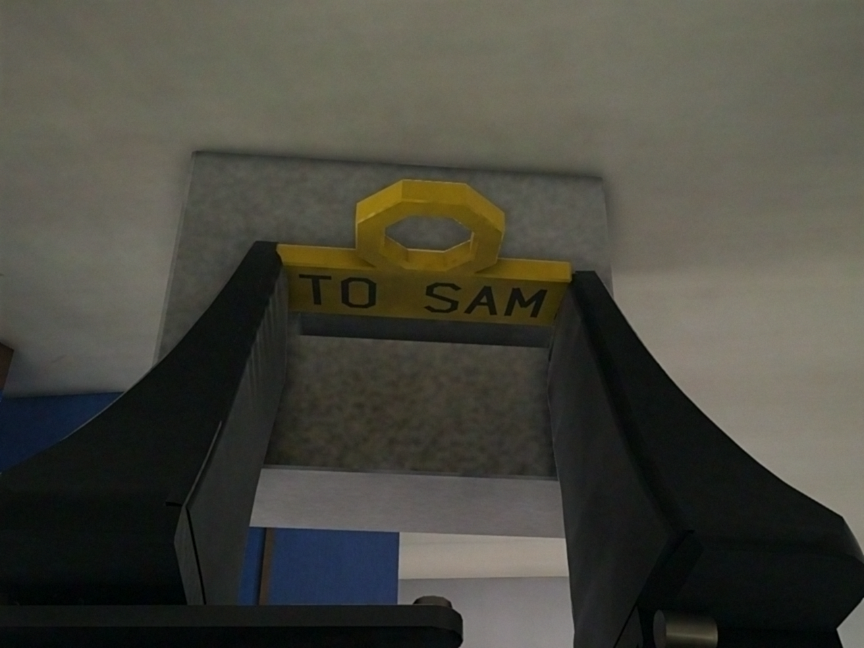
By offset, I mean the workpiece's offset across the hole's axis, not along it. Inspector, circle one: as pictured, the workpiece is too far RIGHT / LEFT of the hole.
Left
